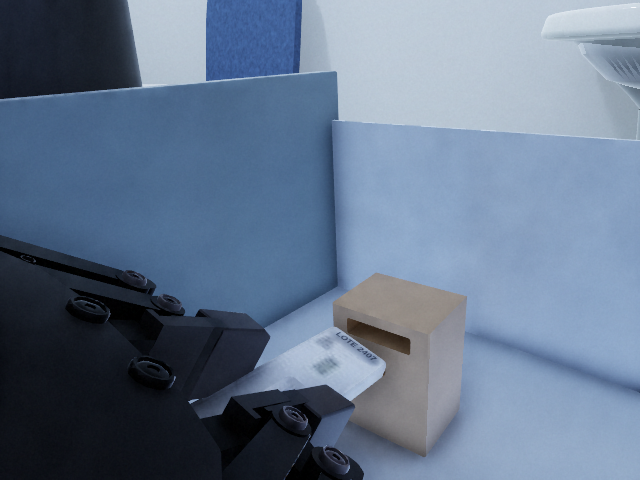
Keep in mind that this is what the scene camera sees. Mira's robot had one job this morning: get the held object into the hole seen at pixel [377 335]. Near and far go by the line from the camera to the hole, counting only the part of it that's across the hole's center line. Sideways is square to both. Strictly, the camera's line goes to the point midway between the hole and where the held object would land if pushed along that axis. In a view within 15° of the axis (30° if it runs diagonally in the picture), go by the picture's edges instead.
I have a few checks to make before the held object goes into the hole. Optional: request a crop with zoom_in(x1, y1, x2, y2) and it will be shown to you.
zoom_in(260, 280, 430, 450)
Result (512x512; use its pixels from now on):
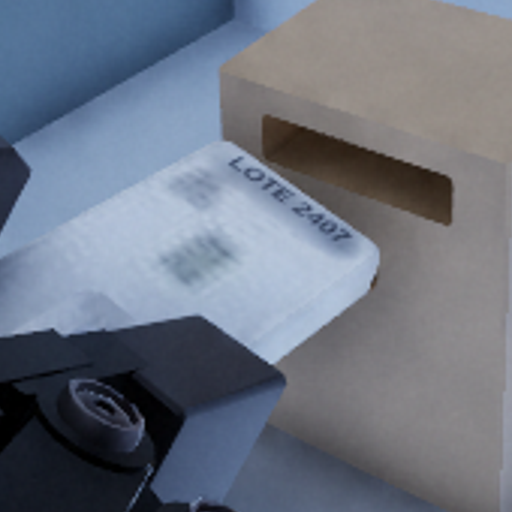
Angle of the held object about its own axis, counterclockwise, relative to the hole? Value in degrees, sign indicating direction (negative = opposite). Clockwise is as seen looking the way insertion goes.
-15
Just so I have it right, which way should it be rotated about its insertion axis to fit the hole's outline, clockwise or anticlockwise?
Anticlockwise
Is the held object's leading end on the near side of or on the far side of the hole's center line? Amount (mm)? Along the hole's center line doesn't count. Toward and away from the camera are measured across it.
6.5 mm to the far side
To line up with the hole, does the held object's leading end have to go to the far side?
no
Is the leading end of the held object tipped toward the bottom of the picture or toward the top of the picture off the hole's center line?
down
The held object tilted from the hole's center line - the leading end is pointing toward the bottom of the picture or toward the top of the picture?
down
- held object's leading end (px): (297,208)
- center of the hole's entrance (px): (353,168)
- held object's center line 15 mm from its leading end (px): (197,273)
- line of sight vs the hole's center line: 44°
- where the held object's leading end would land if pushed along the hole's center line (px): (312,195)
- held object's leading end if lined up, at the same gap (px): (337,181)
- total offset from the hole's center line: 6.5 mm
